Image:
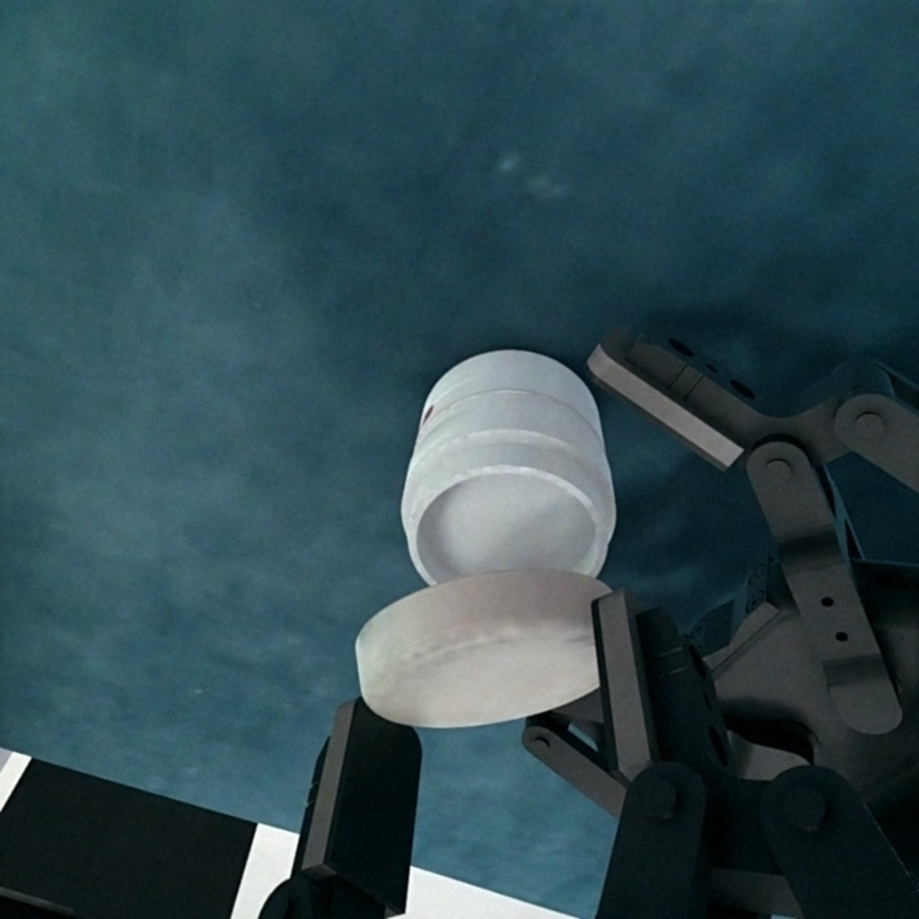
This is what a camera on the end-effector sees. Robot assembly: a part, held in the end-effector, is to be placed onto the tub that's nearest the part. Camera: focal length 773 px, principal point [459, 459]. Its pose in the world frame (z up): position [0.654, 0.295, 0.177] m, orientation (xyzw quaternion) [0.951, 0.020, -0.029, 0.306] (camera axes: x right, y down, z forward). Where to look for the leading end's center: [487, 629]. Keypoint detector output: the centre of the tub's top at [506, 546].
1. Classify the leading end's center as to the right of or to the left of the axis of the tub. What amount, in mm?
left, 3.5 mm
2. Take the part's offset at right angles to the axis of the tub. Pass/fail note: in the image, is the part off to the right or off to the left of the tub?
Off to the left
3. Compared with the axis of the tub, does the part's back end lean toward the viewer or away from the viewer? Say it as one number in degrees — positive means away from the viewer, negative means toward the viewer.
20
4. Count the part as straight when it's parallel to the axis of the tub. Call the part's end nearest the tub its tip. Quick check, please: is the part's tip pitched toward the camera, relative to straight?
Yes
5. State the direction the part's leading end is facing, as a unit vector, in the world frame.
[-0.23, 0.32, -0.92]
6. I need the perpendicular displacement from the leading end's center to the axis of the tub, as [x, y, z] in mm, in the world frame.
[3.3, 9.4, 0.0]
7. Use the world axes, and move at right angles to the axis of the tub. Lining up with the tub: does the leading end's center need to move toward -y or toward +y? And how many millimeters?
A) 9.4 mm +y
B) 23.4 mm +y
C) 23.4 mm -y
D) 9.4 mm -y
A
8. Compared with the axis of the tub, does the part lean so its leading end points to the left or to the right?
left
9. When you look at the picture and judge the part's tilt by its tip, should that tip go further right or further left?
The tip should go further right.
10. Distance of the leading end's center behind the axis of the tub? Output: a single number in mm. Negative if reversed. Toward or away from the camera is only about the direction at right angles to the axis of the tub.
9.3
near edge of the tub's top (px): [510, 465]
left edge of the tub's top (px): [407, 541]
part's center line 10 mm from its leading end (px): [495, 675]
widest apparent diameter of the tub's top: 198 px
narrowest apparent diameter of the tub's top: 147 px
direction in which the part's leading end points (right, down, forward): [-0.16, -0.81, 0.57]
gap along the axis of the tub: 16.1 mm
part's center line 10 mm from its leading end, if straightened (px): [485, 667]
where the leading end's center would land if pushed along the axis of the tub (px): [489, 575]
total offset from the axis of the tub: 10.0 mm
